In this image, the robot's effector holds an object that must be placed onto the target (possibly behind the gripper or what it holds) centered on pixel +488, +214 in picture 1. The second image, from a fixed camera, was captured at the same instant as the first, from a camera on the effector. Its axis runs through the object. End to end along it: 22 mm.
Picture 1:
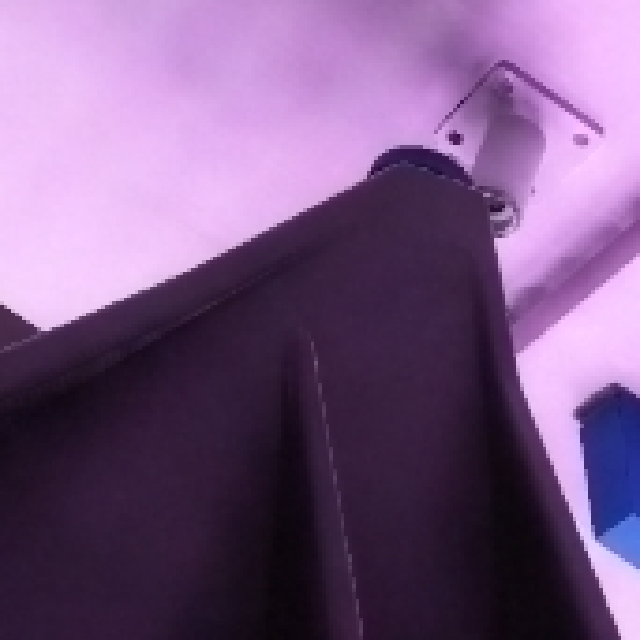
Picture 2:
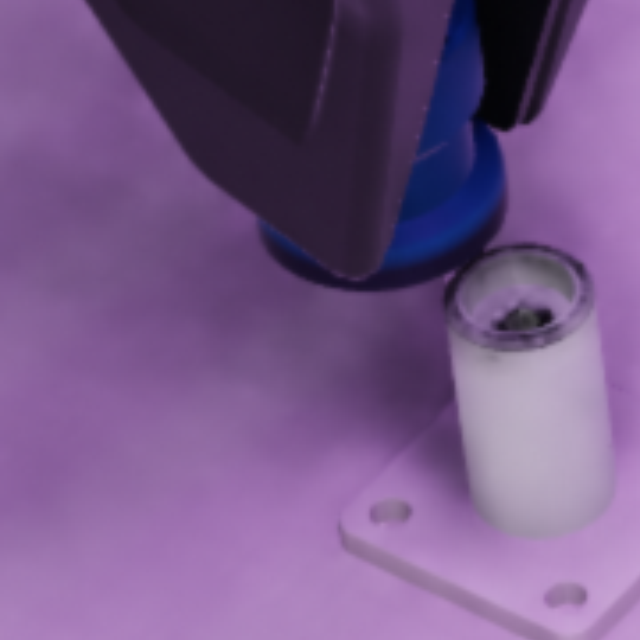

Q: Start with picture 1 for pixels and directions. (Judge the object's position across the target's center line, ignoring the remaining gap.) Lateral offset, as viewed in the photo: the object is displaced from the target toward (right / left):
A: Left
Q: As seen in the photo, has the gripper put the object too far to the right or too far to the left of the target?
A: It has put it too far to the left.
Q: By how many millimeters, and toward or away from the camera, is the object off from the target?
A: 1.9 mm toward the camera.
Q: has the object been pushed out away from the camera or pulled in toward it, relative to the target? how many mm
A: pulled in toward the camera, 1.9 mm
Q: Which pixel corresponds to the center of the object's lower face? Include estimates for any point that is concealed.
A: [424, 189]
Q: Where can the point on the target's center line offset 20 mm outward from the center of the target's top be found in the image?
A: [444, 333]
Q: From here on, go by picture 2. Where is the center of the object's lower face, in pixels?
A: [382, 212]
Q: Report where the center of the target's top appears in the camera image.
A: [518, 291]
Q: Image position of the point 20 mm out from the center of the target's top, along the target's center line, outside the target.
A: [483, 22]
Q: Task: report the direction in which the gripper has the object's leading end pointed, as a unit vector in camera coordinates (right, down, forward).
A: [0.14, 0.76, 0.63]
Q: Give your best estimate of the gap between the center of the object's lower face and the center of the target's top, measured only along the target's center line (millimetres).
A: 2.2
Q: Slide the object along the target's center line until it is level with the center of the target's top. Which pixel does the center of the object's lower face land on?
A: [386, 241]
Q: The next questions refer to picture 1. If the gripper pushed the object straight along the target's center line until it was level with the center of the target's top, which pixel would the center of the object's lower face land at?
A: [429, 177]
